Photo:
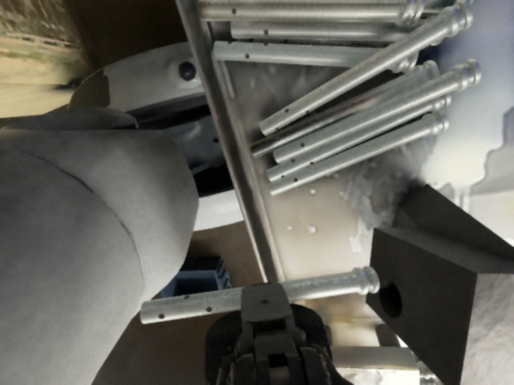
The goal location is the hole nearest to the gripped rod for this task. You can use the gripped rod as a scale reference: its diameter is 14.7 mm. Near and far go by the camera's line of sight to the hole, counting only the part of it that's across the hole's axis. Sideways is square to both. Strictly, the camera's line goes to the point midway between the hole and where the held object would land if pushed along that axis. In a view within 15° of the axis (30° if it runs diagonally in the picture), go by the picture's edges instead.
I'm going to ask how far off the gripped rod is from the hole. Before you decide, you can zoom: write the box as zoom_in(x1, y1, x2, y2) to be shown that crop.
zoom_in(260, 200, 430, 370)
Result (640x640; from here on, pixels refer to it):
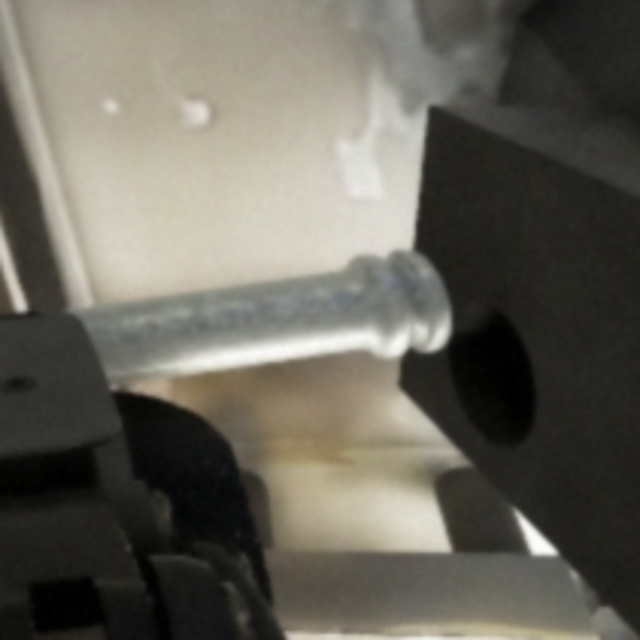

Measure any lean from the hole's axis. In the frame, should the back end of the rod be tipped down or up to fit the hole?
up

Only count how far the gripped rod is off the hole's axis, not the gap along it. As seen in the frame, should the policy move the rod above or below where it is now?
Below

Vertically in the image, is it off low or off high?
High

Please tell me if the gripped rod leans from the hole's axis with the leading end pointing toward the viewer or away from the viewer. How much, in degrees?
Toward, 5°

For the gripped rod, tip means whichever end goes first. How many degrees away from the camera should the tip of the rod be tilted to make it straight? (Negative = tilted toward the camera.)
5°

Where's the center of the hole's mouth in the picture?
[489, 372]

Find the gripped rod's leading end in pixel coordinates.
[426, 297]

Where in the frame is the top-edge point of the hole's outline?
[476, 301]

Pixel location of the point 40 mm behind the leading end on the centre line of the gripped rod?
[167, 335]

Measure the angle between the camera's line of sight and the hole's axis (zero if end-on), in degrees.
57°

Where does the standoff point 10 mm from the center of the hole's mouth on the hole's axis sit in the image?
[426, 373]

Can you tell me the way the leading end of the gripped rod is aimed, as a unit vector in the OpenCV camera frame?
[0.99, -0.12, 0.07]

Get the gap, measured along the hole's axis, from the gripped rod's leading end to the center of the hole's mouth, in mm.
9.1 mm

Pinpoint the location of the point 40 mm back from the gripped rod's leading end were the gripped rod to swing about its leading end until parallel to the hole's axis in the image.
[167, 296]

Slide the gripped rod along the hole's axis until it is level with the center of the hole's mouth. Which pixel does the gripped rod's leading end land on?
[482, 298]
